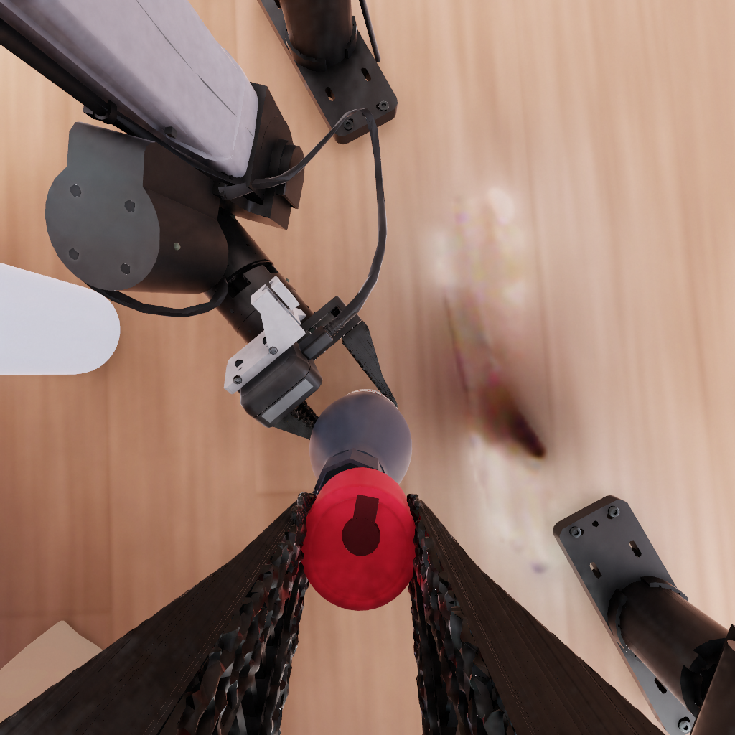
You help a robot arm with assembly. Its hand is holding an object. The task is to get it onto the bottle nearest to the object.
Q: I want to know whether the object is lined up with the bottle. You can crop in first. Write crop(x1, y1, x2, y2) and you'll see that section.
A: crop(270, 410, 490, 630)
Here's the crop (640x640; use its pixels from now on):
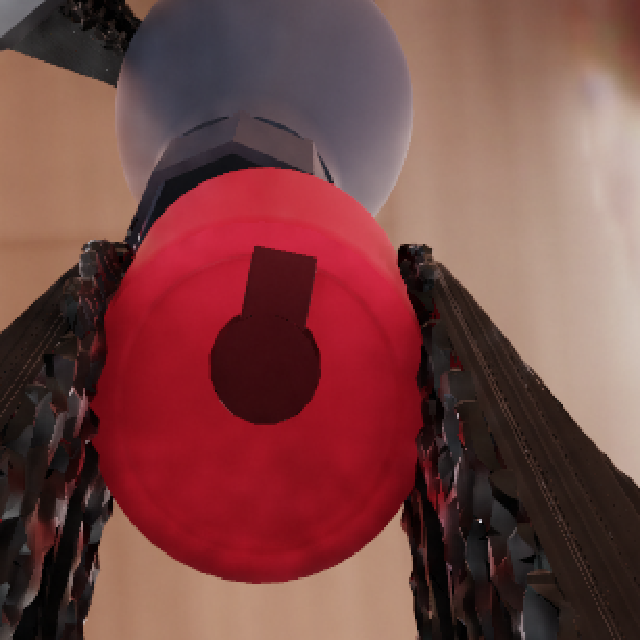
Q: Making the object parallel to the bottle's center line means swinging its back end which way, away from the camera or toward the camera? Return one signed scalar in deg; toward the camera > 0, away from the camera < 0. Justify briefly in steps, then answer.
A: Leading end at (266, 311)
10 mm back along its center line: (262, 354)
If it were straight, that would be at (262, 358)
The difference has a component of 4.0 px toward the camera
At about 10.16 px/mm, that's 4.0 / 10.16 = 0.4 mm
Its back end leans asin(0.4 / 10) = 2° that way, so its leading end points away from the camera
Answer: -2
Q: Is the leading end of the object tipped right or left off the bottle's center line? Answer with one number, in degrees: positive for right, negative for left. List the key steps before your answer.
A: Leading end at (266, 311)
10 mm back along its center line: (262, 354)
If it were straight, that would be at (262, 358)
The difference has a component of 0.1 px right
At about 9.97 px/mm, that's 0.1 / 9.97 = 0.0 mm
Its back end leans asin(0.0 / 10) = 0° that way
Answer: 0
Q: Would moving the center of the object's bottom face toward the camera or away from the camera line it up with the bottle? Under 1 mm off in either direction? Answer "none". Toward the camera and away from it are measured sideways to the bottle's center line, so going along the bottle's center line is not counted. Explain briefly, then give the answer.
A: Leading end at (266, 311), bottle at (232, 257)
Gap along the axis ≈ 2.8 mm
Pushed straight on, it lands at (267, 299)
Its miss has a component of 35.9 px away from the camera
Scale that way ≈ 8.78 px/mm
Offset = 35.9 / 8.78 = 4.1 mm
Answer: toward
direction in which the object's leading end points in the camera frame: [0.02, 0.08, 1.00]
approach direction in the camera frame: [0.03, 0.04, 1.00]
